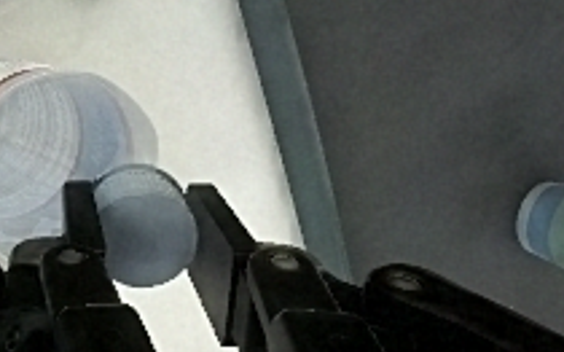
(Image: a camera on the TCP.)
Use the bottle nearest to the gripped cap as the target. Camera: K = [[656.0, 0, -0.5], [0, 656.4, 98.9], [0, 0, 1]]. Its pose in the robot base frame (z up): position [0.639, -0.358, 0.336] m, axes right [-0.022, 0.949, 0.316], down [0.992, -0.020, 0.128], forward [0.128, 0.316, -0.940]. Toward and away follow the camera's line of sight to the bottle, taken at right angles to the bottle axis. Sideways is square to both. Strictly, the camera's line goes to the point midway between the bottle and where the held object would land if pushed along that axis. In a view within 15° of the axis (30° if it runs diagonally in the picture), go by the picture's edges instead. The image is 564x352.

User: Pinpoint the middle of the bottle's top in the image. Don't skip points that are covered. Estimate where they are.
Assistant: (117,203)
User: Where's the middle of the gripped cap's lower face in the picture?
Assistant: (133,212)
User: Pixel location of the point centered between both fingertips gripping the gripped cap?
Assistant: (134,216)
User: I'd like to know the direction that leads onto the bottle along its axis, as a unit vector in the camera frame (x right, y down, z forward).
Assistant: [-0.32, -0.13, 0.94]
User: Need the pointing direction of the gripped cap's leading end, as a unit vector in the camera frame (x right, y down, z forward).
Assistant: [0.04, -0.25, 0.97]
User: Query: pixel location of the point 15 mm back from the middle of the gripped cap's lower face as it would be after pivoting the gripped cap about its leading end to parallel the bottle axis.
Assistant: (165,230)
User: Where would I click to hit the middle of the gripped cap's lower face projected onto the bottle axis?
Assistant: (132,212)
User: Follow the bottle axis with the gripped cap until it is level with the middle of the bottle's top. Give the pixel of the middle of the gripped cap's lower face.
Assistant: (117,203)
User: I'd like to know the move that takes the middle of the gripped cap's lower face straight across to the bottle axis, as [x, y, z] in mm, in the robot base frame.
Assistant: [0.0, -0.2, 0.0]
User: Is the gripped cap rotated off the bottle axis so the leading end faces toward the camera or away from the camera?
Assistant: away
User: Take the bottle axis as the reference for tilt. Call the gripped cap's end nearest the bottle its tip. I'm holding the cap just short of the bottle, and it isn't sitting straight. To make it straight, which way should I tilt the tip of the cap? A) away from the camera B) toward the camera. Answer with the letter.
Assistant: B
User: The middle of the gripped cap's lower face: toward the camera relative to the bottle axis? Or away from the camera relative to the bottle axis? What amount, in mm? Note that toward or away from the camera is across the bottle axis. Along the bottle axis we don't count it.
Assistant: 0 mm
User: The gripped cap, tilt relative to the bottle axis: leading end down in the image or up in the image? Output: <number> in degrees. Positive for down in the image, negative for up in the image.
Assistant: -17
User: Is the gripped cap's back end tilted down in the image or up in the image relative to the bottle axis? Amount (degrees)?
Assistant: down, 17 degrees
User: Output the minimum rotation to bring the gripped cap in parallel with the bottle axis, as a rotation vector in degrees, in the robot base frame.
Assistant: [-21, -8, 0]
